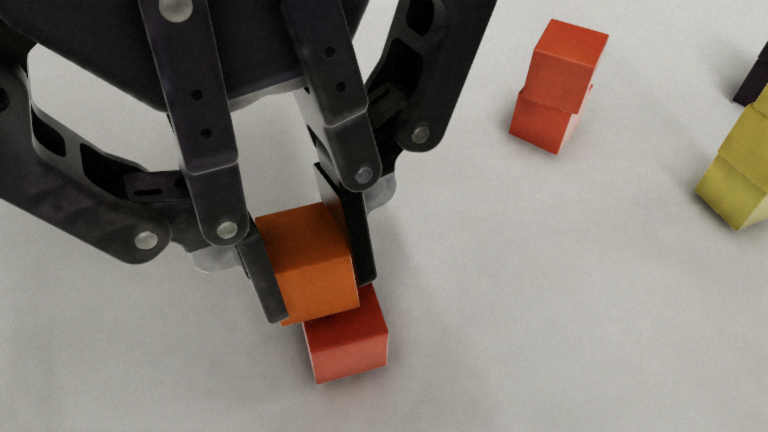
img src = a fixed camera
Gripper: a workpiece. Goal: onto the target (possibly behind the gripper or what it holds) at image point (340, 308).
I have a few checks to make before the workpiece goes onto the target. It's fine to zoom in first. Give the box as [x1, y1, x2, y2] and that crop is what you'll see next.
[170, 160, 400, 390]
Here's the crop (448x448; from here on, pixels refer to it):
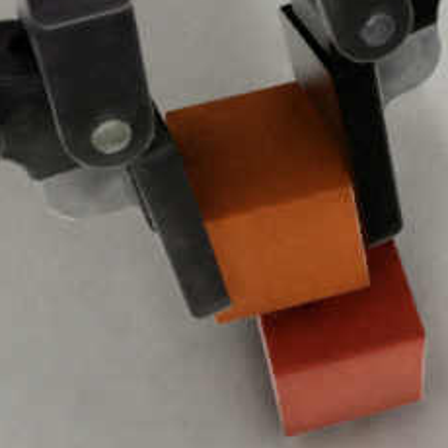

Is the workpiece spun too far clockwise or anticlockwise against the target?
clockwise

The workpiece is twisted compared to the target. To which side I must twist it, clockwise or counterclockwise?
Counterclockwise

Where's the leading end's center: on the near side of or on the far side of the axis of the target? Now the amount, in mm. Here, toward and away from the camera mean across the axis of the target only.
far side, 7.5 mm

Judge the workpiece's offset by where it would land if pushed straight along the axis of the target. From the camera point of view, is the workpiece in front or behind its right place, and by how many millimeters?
Behind, 7.5 mm

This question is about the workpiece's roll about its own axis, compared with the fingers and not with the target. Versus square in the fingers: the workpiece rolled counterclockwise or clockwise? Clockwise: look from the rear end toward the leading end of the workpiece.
clockwise

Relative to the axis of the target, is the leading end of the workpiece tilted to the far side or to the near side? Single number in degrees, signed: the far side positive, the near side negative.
-6

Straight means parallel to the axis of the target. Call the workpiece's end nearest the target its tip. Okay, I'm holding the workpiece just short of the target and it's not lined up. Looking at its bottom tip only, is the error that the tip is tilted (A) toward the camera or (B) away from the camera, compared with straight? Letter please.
A
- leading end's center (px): (281, 247)
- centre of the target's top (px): (332, 289)
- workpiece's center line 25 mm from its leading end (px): (254, 149)
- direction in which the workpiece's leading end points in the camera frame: [0.08, 0.69, 0.72]
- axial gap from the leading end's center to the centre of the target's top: 3.2 mm
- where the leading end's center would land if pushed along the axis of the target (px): (282, 257)
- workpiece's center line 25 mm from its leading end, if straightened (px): (268, 161)
